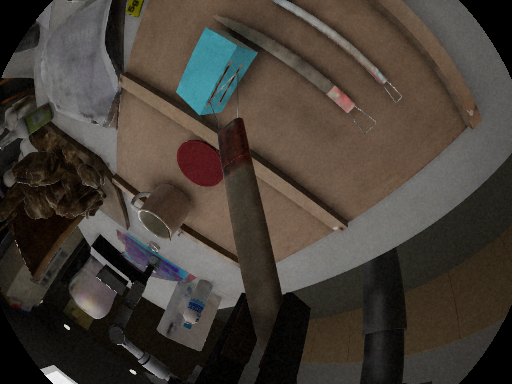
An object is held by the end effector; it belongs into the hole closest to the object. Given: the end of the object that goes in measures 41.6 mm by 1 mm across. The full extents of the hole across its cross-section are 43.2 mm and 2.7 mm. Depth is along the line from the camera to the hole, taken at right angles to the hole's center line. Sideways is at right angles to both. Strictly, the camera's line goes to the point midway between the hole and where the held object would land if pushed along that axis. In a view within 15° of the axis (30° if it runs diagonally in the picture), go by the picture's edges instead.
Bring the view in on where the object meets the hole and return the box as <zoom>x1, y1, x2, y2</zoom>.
<zoom>80, 20, 370, 310</zoom>
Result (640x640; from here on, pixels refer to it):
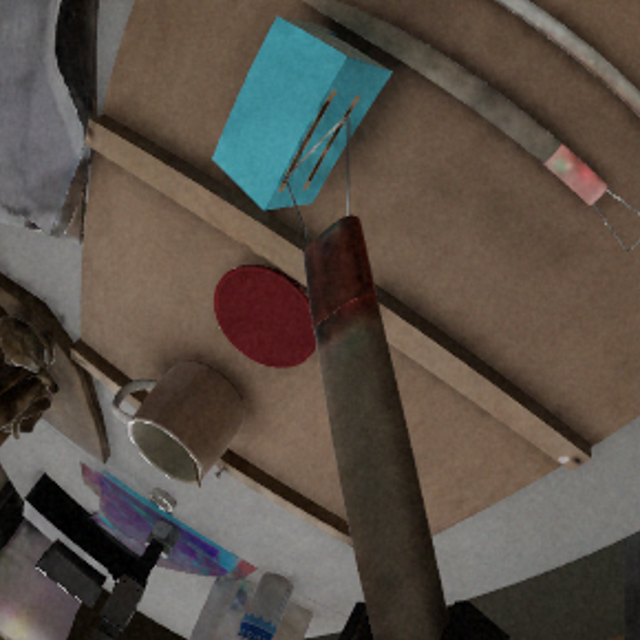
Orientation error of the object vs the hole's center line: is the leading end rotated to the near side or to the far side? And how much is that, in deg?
22° to the far side
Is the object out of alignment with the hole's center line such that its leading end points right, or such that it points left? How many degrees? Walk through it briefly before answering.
Leading end at [314, 146]
50 mm back along its center line: [331, 240]
If it were straight, that would be at [399, 221]
The difference has a component of 58.1 px left
At about 2.79 px/mm, that's 58.1 / 2.79 = 20.8 mm
Its rear end leans asin(20.8 / 50) = 25° that way, so its leading end points right
Final answer: 25° right
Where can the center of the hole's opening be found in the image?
[304, 143]
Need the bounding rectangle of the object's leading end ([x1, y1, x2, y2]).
[285, 114, 348, 176]
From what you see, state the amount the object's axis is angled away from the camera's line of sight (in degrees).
41
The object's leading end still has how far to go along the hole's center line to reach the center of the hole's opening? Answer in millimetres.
7.1 mm
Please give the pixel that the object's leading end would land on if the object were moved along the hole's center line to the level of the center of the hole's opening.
[304, 138]
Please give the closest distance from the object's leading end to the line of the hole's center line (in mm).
3.3
